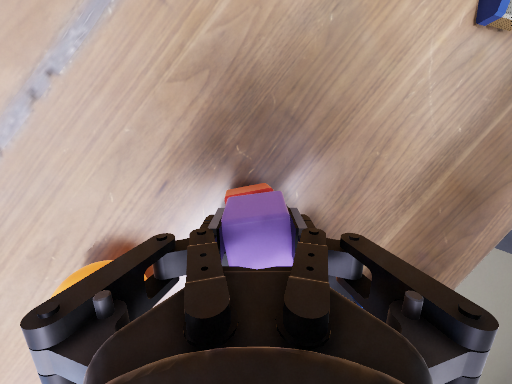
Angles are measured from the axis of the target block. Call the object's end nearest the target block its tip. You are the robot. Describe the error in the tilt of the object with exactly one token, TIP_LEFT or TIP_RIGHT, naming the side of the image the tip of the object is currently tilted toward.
TIP_RIGHT

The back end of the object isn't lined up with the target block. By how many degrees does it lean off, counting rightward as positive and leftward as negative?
-9°

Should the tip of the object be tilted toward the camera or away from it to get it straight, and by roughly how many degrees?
Away from the camera, 10°

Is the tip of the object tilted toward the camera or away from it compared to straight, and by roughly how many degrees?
Toward the camera, 10°

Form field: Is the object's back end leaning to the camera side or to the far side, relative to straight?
The back end leans 10° to the far side.

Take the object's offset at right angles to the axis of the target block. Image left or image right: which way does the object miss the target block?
Image right

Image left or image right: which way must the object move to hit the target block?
Image left

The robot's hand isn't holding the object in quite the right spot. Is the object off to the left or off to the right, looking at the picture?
It's off to the right.

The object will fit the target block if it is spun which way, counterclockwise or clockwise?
counterclockwise

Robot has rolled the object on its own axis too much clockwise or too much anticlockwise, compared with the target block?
clockwise

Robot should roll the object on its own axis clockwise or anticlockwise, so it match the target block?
anticlockwise

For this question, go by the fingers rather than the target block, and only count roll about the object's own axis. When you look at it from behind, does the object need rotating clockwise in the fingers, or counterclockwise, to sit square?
clockwise

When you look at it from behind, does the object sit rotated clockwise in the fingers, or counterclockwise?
counterclockwise
